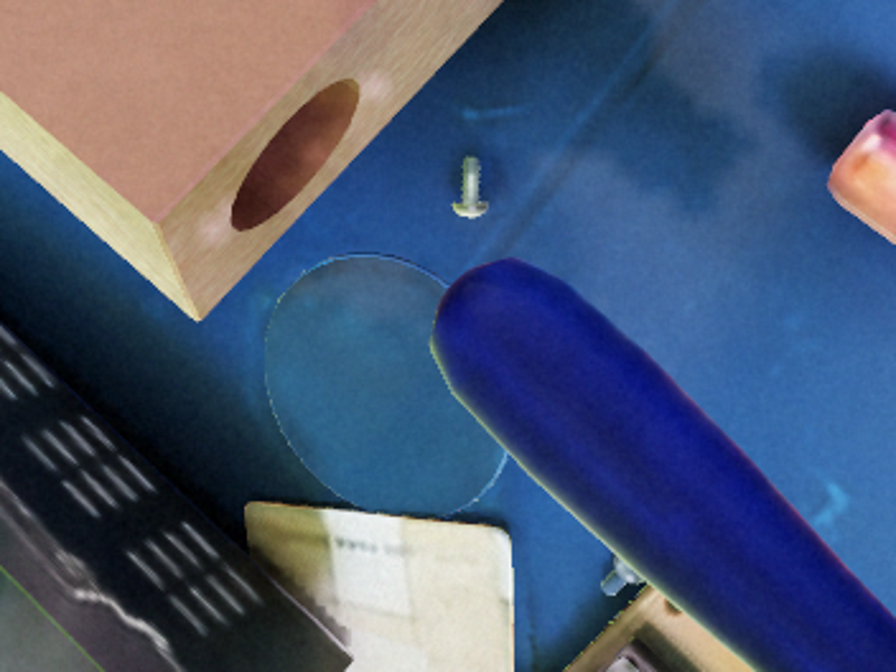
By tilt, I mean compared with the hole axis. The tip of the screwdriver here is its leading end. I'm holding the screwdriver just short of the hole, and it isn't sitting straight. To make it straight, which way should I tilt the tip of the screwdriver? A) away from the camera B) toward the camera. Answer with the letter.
B
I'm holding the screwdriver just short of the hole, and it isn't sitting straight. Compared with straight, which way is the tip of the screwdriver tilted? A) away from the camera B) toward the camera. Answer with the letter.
A
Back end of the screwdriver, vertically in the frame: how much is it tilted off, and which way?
5°, down
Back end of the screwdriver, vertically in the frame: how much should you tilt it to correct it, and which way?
5°, up
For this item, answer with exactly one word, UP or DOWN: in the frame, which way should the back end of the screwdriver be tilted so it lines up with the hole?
UP
